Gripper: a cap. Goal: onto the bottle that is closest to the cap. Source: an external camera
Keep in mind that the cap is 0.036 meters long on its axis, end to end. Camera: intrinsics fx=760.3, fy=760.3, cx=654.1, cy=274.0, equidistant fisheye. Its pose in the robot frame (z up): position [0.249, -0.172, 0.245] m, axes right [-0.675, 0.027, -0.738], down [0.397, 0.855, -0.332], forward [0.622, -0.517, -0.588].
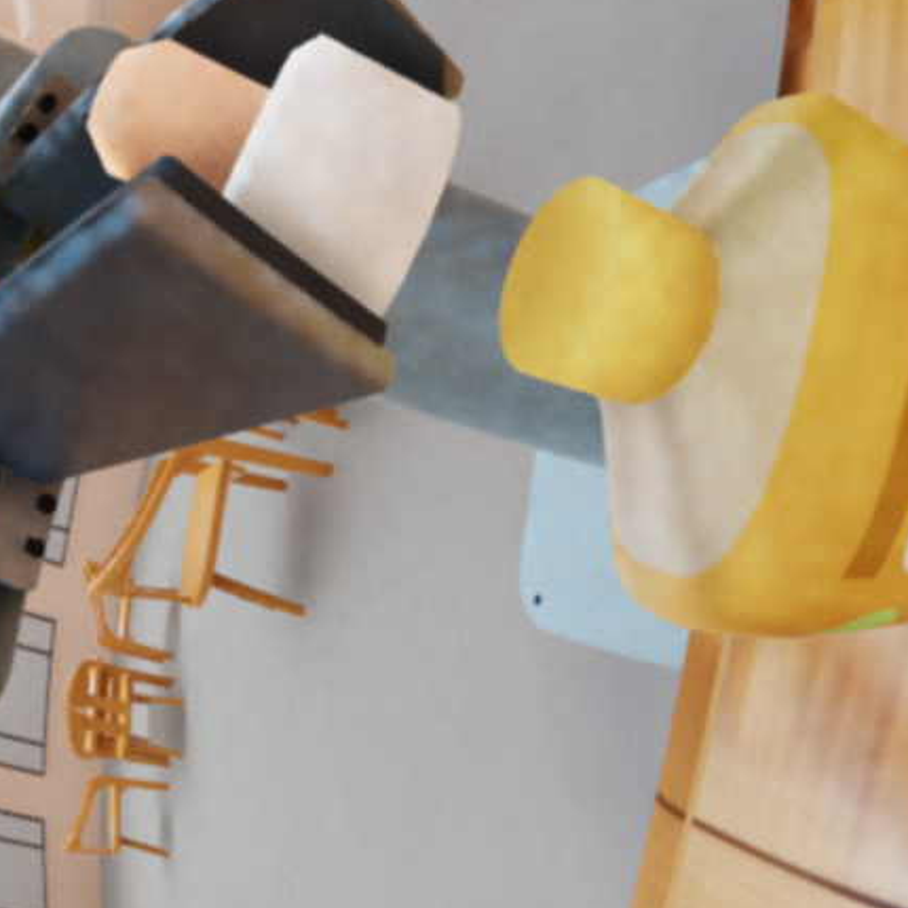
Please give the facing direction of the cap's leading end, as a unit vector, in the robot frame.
[-0.04, 0.08, -1.00]
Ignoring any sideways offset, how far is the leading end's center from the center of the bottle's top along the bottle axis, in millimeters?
19.4 mm
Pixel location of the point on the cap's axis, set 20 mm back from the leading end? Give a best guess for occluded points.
(233, 152)
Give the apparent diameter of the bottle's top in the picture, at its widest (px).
210
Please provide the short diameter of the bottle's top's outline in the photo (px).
103
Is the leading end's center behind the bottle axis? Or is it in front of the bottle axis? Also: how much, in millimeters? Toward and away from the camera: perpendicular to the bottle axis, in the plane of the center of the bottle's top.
4.9 mm behind
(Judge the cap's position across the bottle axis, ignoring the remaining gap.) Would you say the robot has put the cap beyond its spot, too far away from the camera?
Yes
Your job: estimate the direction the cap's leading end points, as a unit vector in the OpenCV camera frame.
[0.76, 0.38, 0.52]
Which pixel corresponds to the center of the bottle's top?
(555, 273)
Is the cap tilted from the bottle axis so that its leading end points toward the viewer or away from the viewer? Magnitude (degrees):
5° toward
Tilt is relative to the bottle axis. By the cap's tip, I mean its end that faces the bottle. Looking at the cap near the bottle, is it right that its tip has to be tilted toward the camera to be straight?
No
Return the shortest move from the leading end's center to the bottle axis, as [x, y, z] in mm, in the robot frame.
[-5.2, 1.1, 0.0]
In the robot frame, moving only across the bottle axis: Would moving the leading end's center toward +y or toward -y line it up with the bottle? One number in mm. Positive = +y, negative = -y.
1.1
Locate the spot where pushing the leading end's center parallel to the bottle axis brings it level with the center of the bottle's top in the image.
(530, 282)
